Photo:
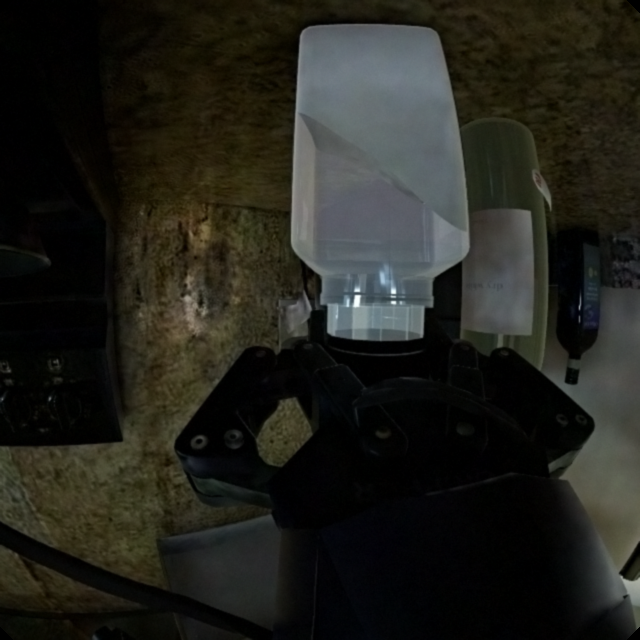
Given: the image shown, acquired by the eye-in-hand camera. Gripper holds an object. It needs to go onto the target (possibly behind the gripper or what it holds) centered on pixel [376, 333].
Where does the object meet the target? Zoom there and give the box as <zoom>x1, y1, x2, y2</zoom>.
<zoom>310, 270, 470, 430</zoom>
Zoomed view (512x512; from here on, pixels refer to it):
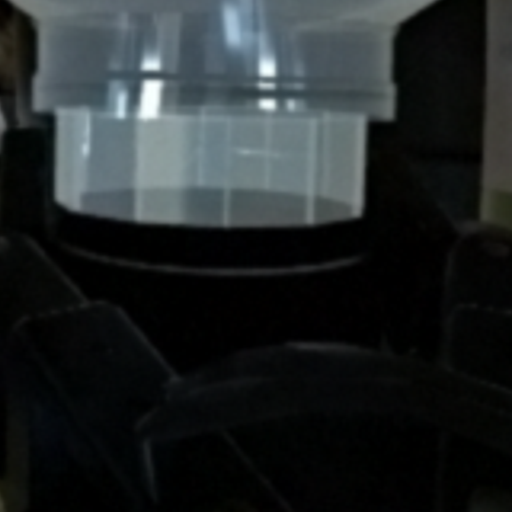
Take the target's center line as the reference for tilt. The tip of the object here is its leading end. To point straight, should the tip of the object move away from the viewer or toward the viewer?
away
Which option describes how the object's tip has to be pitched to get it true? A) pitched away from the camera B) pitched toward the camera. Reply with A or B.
A
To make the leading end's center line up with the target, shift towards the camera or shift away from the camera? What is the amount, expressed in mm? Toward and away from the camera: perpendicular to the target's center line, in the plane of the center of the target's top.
Hard to tell from this view: somewhere between 7 mm towards and 9 mm away. I'd look again from closer, or from another side.
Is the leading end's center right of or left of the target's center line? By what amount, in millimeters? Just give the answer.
Right, 1 mm
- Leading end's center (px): (215, 231)
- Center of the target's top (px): (211, 203)
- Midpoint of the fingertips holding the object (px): (196, 170)
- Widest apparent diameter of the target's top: 307 px
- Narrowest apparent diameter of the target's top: 41 px
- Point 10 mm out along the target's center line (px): (209, 266)
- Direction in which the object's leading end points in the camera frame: [0.00, -0.99, -0.14]
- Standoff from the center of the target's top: 4 mm
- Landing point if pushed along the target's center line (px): (216, 203)
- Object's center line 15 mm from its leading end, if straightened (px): (211, 323)
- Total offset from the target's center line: 1 mm
